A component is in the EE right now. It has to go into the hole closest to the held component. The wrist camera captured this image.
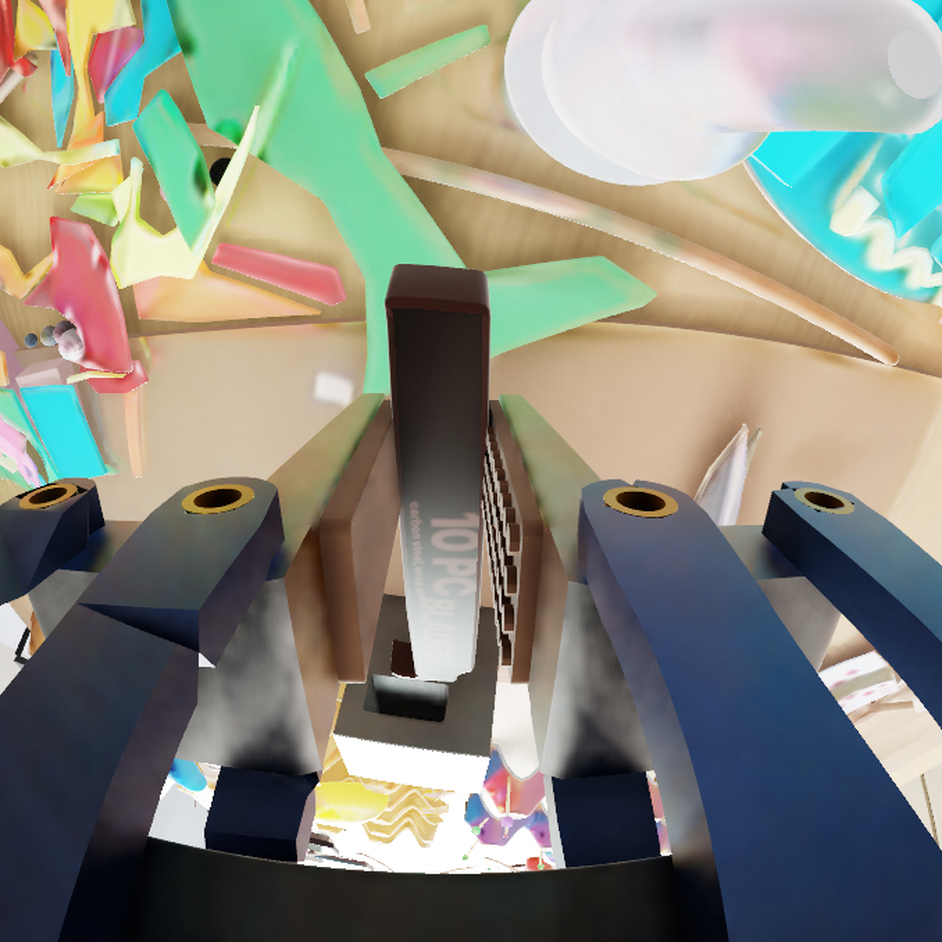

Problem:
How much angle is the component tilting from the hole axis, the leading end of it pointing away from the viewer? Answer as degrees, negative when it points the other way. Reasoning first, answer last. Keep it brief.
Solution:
If it were straight, the component would be seen about 30° from end-on
It's seen about 23° from end-on
Its back end leans 30 - 23 = 7° toward the viewer, so its leading end points away from the viewer
Final answer: 7
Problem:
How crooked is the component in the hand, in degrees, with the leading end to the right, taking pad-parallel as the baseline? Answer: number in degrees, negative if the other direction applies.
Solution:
0
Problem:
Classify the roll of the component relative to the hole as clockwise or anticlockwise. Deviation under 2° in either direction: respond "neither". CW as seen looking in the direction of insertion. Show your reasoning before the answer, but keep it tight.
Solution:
Across its leading end, its midline runs from (410, 665) to (456, 666)
Matched to the hole, that would run from (410, 662) to (456, 668)
So it's rolled about 7° anticlockwise
Final answer: anticlockwise
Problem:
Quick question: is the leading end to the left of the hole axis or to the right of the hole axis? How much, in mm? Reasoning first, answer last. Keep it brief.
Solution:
Leading end at (433, 665), hole at (406, 698)
Gap along the axis ≈ 23.9 mm
Pushed straight in, it lands at (433, 697)
Its miss has a component of 26.9 px to the right
Scale that way ≈ 2.77 px/mm
Offset = 26.9 / 2.77 = 9.7 mm
Final answer: 9.7 mm right
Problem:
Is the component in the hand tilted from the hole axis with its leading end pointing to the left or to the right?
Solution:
right
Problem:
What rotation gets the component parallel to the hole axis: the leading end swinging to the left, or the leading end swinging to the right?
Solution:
left
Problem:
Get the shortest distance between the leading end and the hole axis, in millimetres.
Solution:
9.7
